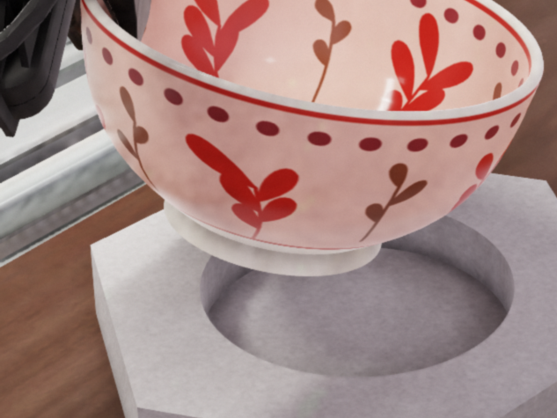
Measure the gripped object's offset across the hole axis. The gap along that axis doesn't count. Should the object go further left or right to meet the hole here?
right
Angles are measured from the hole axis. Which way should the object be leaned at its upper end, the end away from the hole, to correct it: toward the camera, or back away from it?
Toward the camera
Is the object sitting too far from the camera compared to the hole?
Yes
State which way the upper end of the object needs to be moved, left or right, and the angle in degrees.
Left, 12 degrees
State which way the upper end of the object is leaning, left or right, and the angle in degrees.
Right, 12 degrees
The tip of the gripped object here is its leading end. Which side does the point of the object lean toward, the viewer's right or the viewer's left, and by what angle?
The viewer's left, 12°
